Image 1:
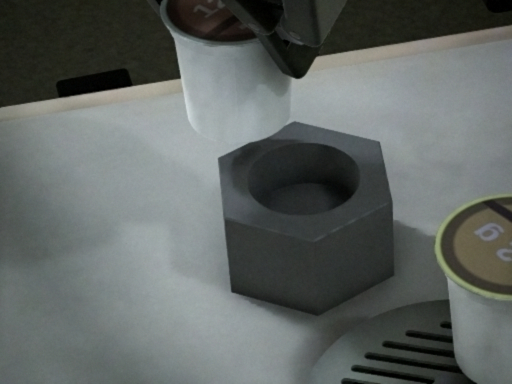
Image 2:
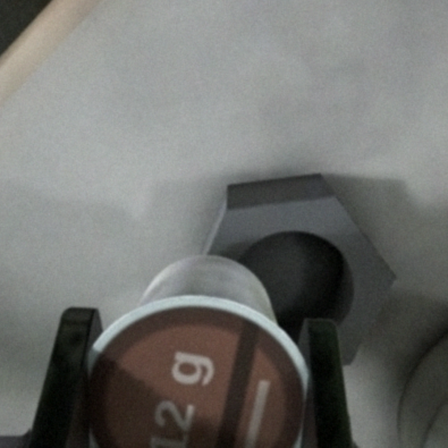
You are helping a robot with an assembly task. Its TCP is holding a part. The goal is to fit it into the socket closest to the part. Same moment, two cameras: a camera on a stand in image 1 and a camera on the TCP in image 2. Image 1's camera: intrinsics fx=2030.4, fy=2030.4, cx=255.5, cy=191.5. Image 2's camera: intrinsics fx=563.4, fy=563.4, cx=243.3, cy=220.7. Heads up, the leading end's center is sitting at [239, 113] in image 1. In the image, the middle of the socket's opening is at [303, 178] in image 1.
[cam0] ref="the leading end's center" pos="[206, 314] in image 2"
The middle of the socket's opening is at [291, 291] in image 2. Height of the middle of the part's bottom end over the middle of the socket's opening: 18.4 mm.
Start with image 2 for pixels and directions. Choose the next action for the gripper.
Shift the part 25.4 mm right and 2.6 mm away from the camera. Then guide it straight in.
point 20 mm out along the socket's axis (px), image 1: [300, 133]
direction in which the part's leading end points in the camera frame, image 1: [0.05, 0.78, 0.62]
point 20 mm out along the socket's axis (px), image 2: [298, 319]
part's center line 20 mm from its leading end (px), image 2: [202, 348]
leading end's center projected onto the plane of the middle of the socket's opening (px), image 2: [209, 288]
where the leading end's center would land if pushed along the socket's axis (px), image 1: [243, 155]
